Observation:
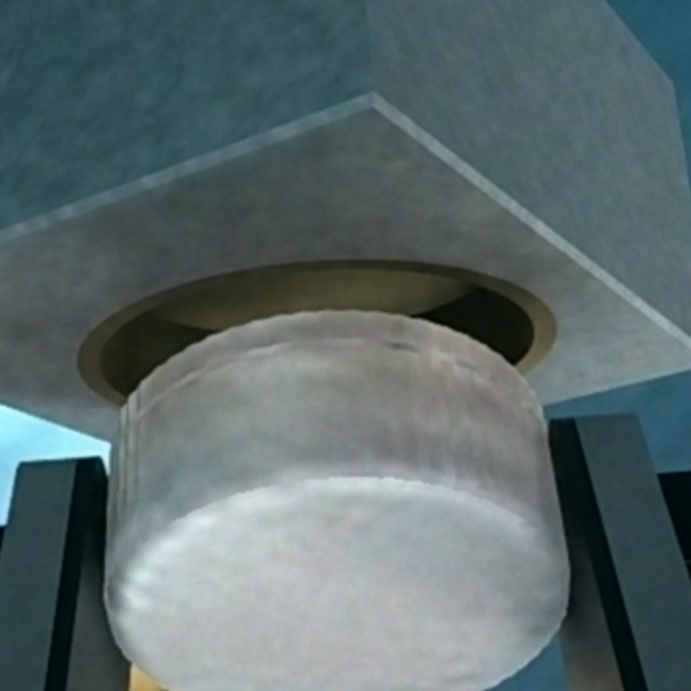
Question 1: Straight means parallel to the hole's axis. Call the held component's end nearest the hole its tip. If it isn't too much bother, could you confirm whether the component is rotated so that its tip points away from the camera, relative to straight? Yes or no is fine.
Yes
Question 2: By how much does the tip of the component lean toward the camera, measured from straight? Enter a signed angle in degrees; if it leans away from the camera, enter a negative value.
-21°
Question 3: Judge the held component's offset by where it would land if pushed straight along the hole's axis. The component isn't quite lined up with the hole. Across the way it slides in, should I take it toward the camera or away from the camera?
away
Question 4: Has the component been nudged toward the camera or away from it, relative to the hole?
Toward it
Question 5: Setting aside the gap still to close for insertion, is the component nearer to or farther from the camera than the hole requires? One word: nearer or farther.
nearer
